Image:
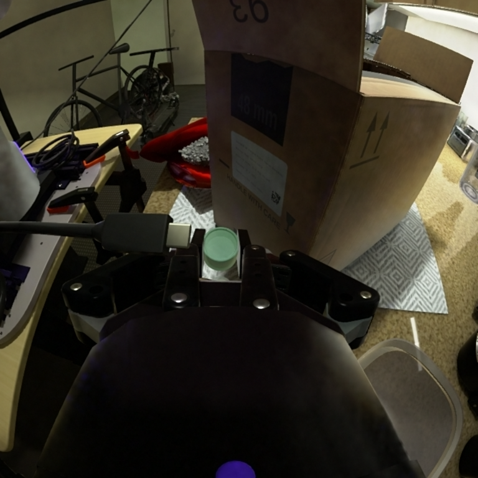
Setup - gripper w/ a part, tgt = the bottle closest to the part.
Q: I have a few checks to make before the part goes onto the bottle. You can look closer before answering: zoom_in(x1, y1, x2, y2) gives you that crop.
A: zoom_in(160, 220, 260, 320)
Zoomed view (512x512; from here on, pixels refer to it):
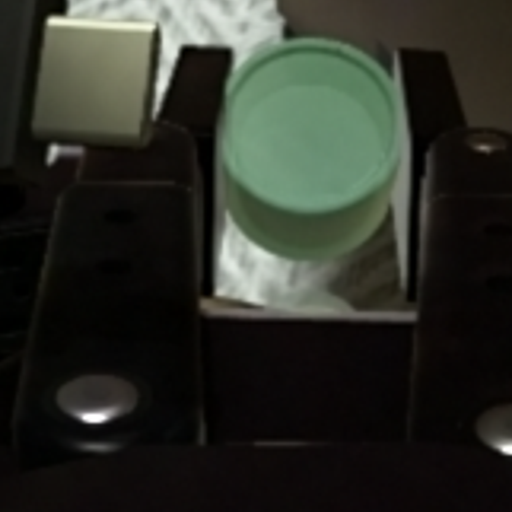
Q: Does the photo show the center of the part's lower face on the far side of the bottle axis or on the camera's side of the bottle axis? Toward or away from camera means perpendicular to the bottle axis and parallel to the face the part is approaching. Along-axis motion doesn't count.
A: Far side
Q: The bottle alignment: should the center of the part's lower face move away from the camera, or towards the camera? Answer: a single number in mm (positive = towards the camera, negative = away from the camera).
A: 8.3
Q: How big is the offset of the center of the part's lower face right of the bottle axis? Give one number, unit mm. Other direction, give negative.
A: 1.6
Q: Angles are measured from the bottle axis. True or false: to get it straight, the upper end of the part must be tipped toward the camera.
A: False
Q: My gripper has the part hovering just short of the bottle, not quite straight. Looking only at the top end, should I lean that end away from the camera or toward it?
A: Away from the camera.
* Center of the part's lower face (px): [306, 181]
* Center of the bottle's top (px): [307, 340]
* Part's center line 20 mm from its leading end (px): [310, 123]
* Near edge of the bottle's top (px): [311, 394]
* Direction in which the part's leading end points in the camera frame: [-0.10, 0.43, 0.90]
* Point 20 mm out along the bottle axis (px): [302, 283]
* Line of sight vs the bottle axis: 26°
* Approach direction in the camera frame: [-0.03, 0.60, 0.80]
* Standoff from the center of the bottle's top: 35.0 mm
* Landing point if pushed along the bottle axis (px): [313, 295]
